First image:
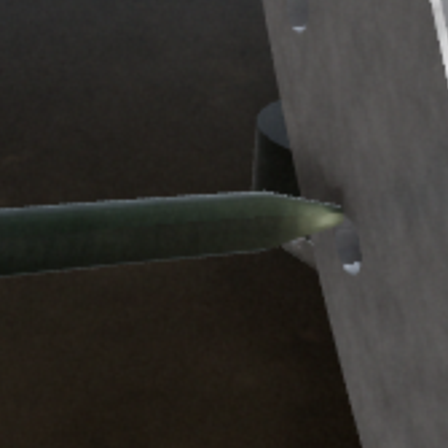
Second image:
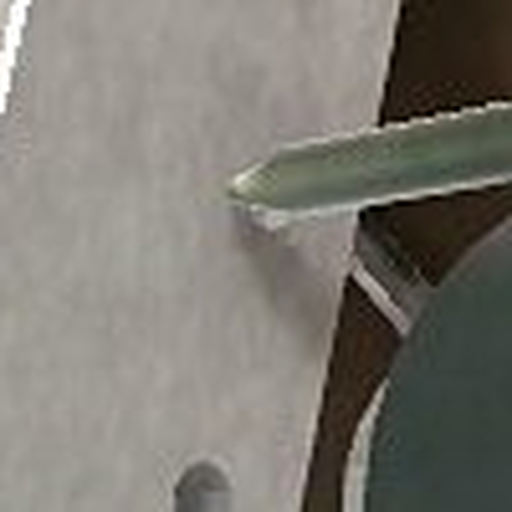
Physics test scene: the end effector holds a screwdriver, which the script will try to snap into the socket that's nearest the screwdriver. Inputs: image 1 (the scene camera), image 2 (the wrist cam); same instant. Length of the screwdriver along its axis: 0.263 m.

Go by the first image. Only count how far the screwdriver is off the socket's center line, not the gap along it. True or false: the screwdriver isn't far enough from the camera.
True

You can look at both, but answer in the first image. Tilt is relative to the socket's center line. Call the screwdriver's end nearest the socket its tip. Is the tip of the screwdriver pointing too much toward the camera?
No

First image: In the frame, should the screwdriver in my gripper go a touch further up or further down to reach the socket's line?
down

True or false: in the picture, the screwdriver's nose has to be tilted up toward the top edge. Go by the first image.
True

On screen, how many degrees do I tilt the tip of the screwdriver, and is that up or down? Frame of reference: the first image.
6°, up

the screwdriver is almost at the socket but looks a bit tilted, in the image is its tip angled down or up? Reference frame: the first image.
its tip is angled down.
